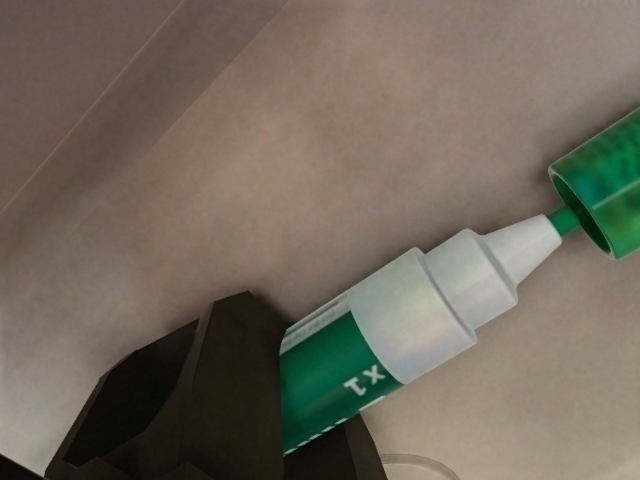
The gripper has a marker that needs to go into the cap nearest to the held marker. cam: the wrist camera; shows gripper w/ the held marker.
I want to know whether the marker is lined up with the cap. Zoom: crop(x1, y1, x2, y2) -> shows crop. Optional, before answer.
crop(390, 90, 640, 340)
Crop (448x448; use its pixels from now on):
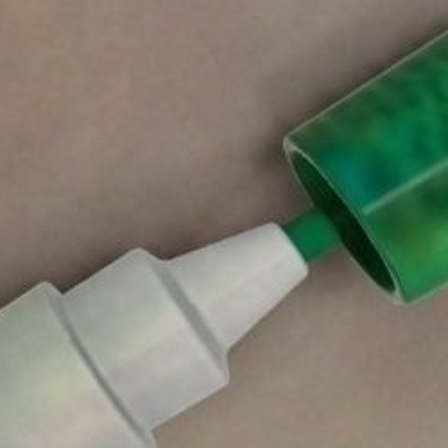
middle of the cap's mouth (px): (340, 221)
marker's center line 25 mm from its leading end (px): (70, 383)
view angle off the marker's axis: 82 degrees
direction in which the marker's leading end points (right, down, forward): [0.80, -0.55, -0.23]
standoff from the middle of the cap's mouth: 1.0 mm
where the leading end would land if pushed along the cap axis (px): (341, 216)
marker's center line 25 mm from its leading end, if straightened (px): (69, 380)

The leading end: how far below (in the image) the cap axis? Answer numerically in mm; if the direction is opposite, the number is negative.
-0.3

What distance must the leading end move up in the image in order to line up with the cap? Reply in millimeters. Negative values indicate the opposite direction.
-0.3

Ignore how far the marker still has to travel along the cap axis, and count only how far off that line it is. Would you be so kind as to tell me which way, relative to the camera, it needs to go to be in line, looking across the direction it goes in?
Away from the camera

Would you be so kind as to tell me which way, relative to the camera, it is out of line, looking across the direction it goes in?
Toward the camera
